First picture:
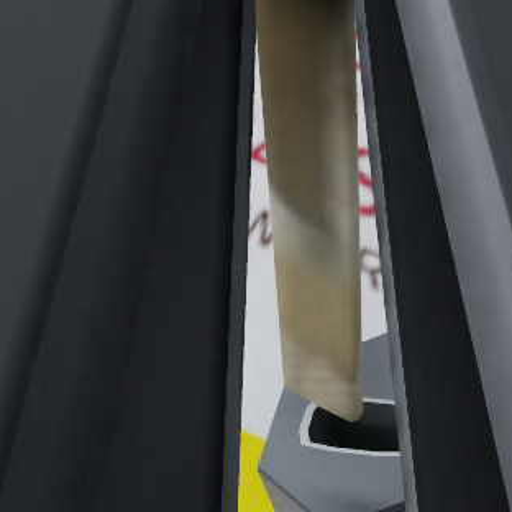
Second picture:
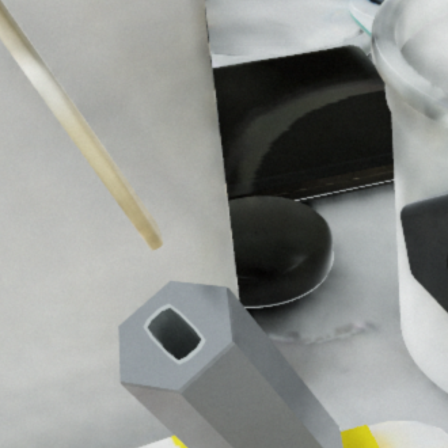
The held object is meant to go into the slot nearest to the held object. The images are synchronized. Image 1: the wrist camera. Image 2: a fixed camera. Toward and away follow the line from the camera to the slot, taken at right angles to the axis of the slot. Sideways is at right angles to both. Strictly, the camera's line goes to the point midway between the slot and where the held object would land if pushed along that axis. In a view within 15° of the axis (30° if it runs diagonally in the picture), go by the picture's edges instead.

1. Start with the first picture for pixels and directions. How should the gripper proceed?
Swing the held object's rear end 9° left and 12° to the far side, pivoting on its leading end. Roll it 15° counterclockwise, as seen from its rear end. Shift the held object 1.9 mm right and 5.8 mm to the far side. Then slide it straight in.
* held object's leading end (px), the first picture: [323, 394]
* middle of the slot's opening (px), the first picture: [362, 425]
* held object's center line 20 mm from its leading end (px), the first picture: [315, 245]
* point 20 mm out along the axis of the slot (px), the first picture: [301, 260]
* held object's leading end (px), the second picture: [154, 236]
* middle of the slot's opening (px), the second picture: [173, 333]
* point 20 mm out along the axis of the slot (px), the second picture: [88, 239]
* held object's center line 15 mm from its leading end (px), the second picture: [83, 135]
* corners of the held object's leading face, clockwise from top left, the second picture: [143, 228], [156, 220], [164, 244], [150, 252]
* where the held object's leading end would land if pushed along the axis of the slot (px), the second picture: [203, 295]
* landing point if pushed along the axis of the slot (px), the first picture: [361, 496]
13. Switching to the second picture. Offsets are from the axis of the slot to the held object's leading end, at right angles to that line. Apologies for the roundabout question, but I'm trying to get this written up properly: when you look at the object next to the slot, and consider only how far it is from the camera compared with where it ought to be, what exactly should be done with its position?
Move it closer to the camera
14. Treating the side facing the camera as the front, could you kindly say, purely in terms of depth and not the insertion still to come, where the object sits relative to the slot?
Behind it
